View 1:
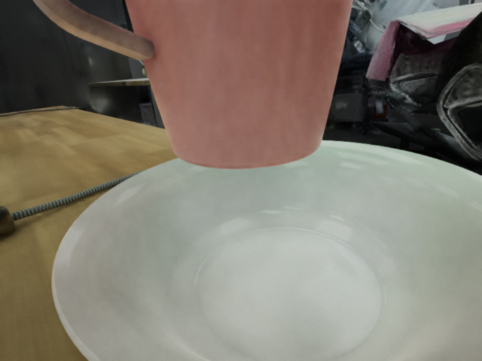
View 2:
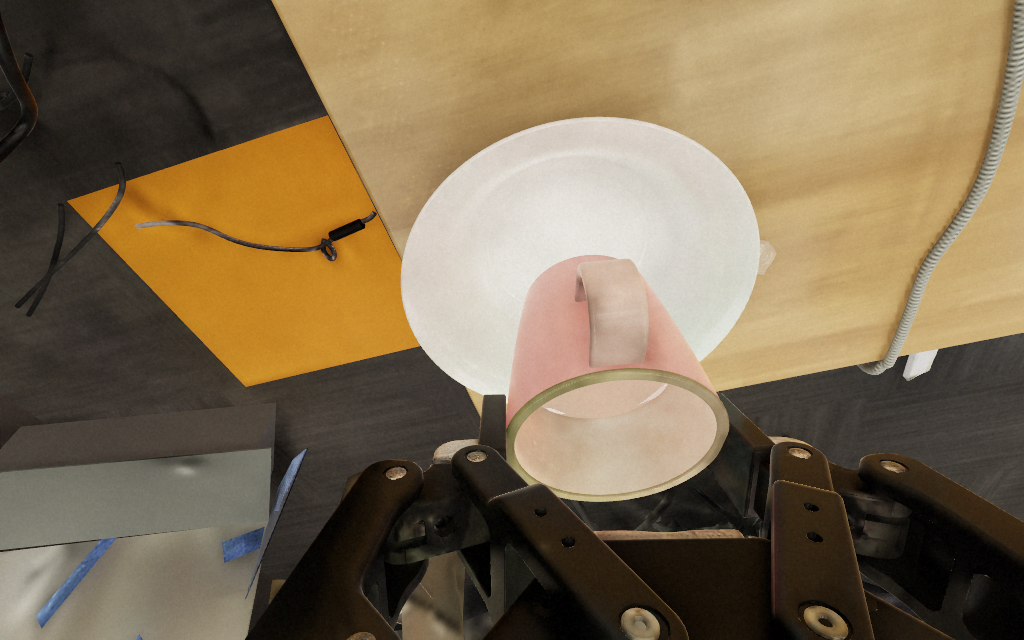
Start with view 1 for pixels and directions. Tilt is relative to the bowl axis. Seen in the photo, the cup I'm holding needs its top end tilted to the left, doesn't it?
Yes

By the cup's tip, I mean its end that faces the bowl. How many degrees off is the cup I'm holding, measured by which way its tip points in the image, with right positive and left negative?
-1.7°

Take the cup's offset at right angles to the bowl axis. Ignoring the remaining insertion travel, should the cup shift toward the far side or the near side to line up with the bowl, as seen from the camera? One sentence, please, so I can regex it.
It should shift toward the far side.

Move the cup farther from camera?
Yes

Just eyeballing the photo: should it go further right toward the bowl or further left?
It should go further right.
